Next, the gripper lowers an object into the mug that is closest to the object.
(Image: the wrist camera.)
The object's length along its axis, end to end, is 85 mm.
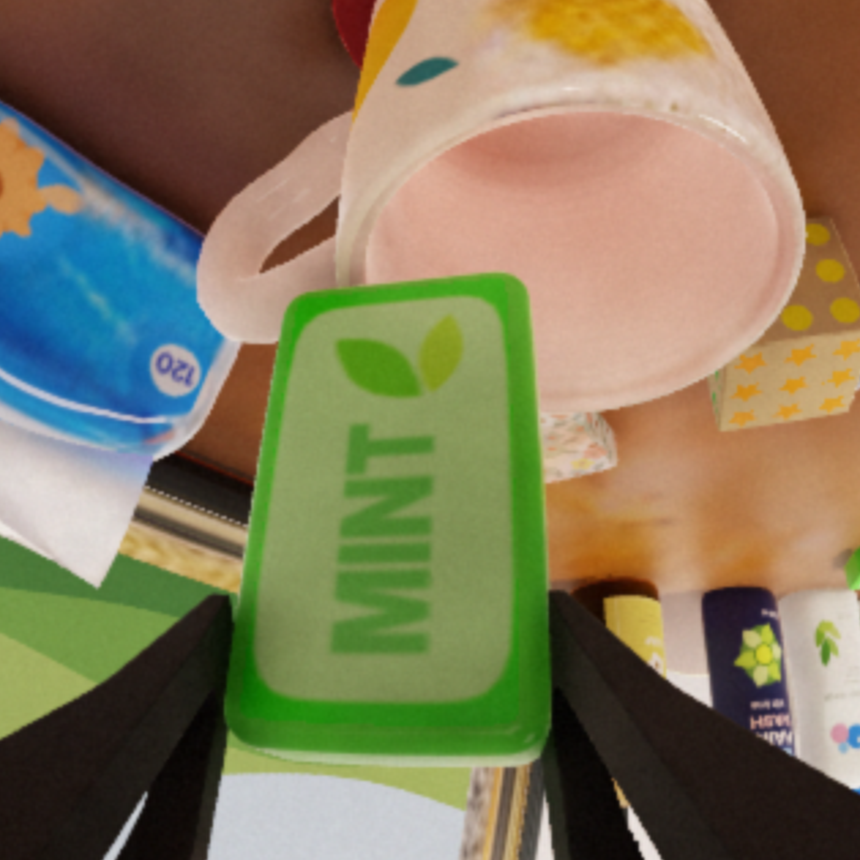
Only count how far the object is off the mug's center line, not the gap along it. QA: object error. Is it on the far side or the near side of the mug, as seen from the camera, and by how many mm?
Far side, 3 mm

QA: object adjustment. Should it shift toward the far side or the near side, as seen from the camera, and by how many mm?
Near side, 3 mm

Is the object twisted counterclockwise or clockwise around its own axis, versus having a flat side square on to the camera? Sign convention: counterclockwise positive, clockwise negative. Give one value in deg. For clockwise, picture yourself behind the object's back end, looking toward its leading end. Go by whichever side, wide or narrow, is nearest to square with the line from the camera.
13

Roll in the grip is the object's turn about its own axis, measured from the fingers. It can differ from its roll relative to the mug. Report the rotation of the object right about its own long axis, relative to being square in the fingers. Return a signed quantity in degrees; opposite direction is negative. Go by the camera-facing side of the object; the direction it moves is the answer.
-14

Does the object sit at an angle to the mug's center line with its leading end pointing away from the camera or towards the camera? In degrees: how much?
0 degrees

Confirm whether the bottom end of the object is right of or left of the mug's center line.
Left

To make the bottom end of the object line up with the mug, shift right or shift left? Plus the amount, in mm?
Right, 32 mm

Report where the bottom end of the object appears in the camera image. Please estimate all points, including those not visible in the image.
(412, 311)

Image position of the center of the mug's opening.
(576, 291)

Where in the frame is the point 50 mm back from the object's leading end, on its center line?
(401, 550)

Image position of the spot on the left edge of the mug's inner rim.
(360, 298)

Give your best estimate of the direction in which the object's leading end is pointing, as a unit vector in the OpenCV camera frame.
[0.04, -0.80, 0.60]

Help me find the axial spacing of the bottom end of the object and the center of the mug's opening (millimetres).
1 mm

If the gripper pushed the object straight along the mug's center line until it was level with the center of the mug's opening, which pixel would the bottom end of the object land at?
(412, 308)
